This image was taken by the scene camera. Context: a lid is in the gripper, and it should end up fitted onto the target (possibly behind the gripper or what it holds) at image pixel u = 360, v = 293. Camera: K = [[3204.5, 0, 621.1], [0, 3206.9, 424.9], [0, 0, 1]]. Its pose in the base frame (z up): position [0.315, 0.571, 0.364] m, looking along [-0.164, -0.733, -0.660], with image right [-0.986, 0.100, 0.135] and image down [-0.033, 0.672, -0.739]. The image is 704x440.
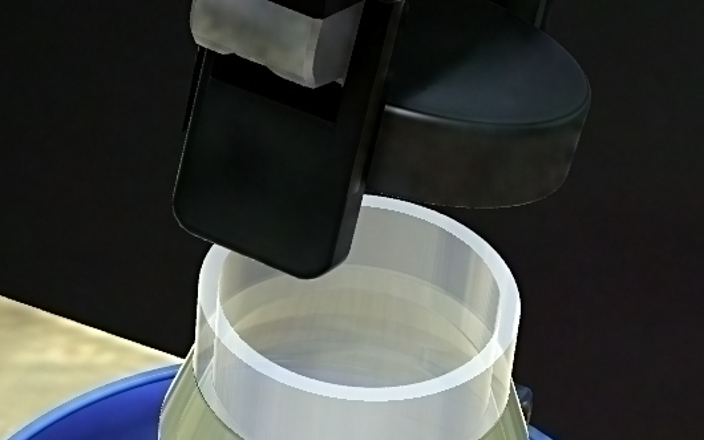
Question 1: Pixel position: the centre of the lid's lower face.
[382, 115]
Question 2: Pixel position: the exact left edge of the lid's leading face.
[194, 61]
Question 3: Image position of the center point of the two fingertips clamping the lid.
[339, 213]
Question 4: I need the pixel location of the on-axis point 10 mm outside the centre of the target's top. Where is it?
[367, 231]
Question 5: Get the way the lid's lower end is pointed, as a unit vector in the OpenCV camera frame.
[-0.30, 0.85, 0.44]
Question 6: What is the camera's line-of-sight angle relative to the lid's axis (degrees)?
68 degrees
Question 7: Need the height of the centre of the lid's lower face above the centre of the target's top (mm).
10 mm
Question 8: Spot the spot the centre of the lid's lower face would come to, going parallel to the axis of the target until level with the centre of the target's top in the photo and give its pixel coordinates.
[376, 174]
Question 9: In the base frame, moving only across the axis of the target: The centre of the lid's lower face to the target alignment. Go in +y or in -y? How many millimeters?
+y, 24 mm
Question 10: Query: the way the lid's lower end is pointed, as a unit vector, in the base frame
[0.20, 0.22, -0.95]
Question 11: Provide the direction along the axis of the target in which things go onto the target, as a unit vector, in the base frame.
[0.00, 0.00, -1.00]
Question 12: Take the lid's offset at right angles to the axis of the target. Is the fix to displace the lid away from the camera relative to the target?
No
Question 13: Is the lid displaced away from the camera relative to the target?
Yes
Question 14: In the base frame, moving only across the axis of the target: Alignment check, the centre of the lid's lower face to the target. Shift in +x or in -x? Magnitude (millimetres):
+x, 3 mm
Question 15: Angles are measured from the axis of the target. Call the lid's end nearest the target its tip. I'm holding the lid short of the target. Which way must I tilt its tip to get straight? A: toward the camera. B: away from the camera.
B
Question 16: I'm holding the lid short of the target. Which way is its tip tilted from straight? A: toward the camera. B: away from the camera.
A
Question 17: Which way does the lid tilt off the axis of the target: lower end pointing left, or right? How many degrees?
left, 10 degrees
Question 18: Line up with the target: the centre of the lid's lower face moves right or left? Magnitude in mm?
0 mm
